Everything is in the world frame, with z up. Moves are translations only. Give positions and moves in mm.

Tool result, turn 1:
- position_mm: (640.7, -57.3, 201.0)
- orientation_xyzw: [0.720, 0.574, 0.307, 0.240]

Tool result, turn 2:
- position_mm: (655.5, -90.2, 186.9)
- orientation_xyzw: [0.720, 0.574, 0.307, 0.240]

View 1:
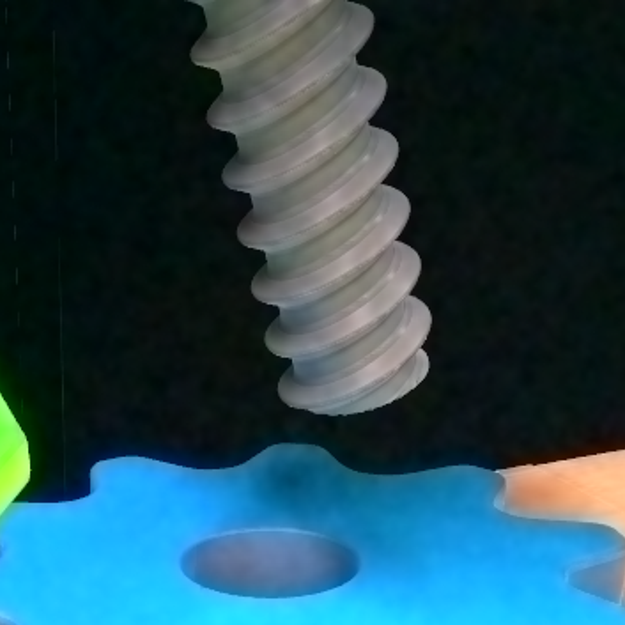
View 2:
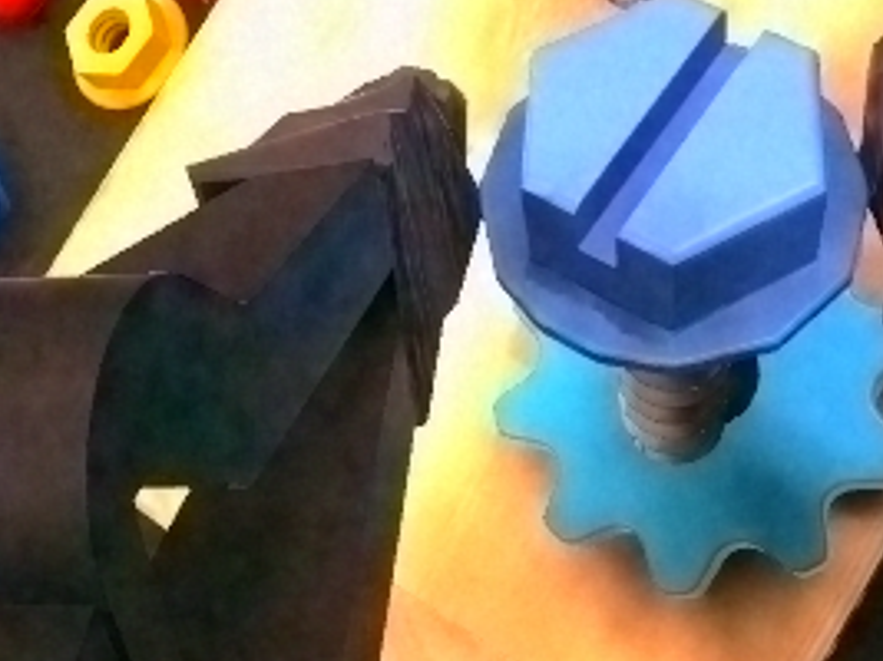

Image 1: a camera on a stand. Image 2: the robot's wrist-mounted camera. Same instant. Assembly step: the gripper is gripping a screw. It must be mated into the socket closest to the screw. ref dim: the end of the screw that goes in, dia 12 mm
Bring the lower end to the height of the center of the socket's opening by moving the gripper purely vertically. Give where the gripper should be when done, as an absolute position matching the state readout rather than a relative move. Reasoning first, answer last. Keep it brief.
Now at (655.5, -90.2, 186.9)
Move by (0.0, 0.0, -11.3)
x: 655.5 + 0.0 = 655.5
y: -90.2 + 0.0 = -90.2
z: 186.9 - 11.3 = 175.6
Answer: (655.5, -90.2, 175.6)
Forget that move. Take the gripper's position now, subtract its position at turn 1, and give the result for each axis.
(14.8, -32.9, -14.1)
